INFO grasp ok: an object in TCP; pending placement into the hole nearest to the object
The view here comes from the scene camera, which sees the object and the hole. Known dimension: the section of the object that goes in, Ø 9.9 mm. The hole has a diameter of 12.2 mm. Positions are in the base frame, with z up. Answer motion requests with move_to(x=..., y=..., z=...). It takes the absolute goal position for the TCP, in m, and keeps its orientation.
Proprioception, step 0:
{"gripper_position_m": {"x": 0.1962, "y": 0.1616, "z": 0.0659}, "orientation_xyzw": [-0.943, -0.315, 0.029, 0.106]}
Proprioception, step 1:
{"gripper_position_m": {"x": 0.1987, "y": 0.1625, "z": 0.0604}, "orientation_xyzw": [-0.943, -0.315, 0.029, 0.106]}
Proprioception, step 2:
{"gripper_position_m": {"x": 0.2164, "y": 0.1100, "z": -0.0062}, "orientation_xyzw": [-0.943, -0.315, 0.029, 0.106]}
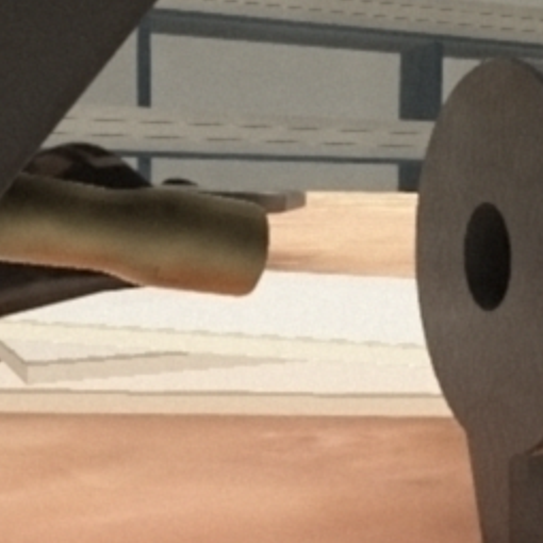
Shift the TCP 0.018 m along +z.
move_to(x=0.2164, y=0.1100, z=0.0118)
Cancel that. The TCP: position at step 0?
{"x": 0.1962, "y": 0.1616, "z": 0.0659}
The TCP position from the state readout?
{"x": 0.2164, "y": 0.1100, "z": -0.0062}
